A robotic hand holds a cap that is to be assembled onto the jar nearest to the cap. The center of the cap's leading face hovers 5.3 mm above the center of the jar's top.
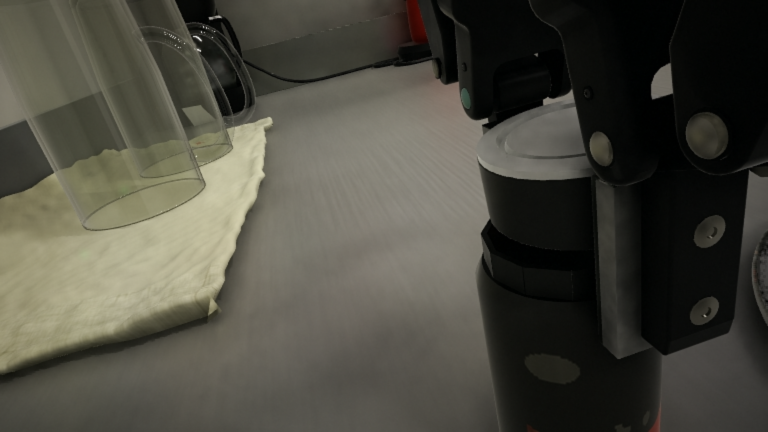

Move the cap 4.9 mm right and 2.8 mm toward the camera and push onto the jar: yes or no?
No. That move goes the wrong way. Tilt the cap's upper end 3° right and 2° away from the camera, pivoting on its lower end. Shift the cap 4.9 mm left and 2.8 mm toward the camera. Then push it straight on.
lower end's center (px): (583, 198)
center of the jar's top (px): (561, 226)
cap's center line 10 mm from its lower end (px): (579, 157)
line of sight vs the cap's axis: 62°
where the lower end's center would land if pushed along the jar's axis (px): (584, 220)
